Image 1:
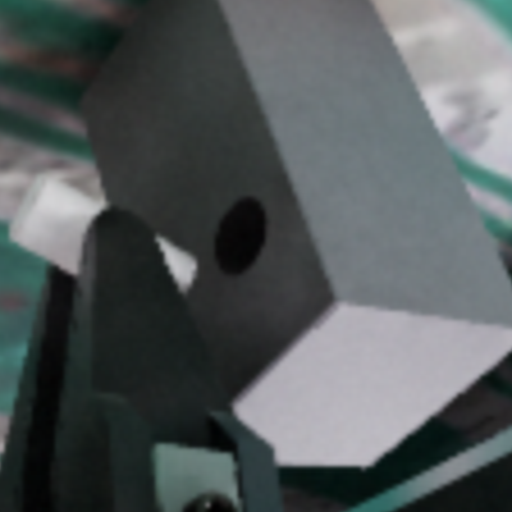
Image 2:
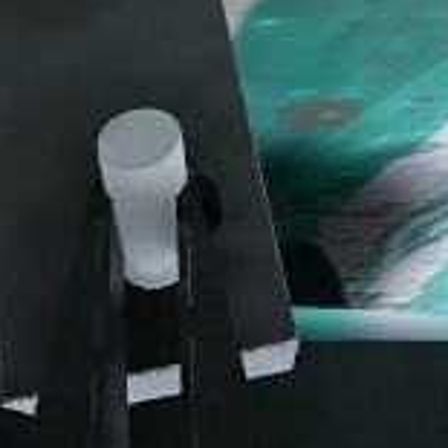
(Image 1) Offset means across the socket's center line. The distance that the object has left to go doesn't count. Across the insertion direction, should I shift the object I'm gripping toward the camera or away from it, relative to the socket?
I should shift it away from the camera.
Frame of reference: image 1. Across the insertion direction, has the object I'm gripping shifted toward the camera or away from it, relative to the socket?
It has shifted toward the camera.
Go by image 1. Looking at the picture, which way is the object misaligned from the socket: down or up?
Down
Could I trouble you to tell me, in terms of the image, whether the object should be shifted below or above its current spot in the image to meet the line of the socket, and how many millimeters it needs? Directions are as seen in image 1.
Above, 8 mm
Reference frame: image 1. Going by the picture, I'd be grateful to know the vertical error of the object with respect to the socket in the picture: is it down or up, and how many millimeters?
Down, 8 mm
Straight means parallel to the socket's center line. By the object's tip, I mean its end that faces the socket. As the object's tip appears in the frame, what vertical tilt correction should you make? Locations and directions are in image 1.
Tip tilted up
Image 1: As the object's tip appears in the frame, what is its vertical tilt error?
Tip tilted down
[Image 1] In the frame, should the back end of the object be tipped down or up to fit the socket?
down
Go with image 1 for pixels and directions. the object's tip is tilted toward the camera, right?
yes
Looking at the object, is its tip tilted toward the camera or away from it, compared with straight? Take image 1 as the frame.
toward
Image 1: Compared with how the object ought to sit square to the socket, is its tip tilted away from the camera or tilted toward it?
Toward it
